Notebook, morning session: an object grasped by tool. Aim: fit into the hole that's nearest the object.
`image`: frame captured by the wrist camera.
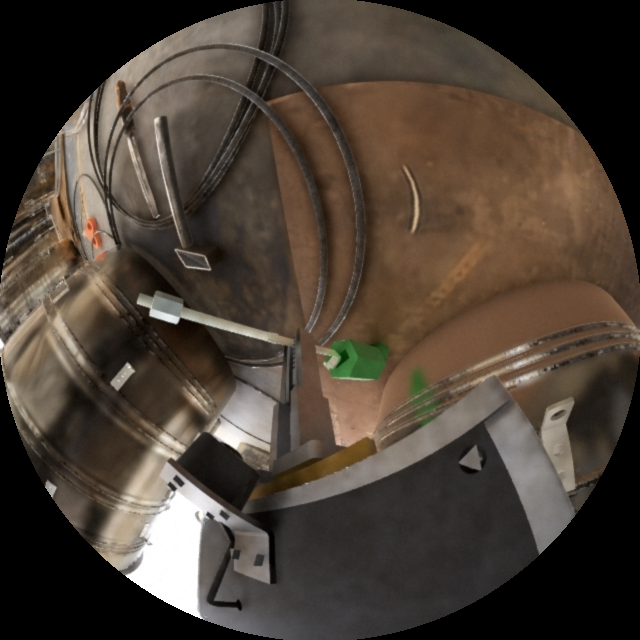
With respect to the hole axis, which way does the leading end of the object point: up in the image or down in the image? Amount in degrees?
Down, 1°
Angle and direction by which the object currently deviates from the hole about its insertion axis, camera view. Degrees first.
20° counterclockwise
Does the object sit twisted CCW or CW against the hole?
It sits twisted 20° CCW.
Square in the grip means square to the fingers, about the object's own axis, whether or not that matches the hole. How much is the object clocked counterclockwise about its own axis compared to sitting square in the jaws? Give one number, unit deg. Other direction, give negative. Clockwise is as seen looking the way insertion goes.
16
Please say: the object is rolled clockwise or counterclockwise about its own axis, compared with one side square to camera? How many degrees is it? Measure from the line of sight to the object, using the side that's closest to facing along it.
Clockwise, 28°
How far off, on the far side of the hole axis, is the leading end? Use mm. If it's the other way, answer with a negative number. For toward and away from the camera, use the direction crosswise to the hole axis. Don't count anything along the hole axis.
3
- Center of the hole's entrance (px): (340, 358)
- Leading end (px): (335, 360)
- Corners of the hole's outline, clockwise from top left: (332, 359), (345, 348), (349, 358), (336, 368)
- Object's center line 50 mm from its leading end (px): (287, 350)
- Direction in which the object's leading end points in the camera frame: [0.70, 0.26, 0.66]
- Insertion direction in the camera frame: [0.70, 0.25, 0.67]
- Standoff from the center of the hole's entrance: 2 mm
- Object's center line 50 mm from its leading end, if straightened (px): (287, 351)
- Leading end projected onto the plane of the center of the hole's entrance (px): (337, 361)
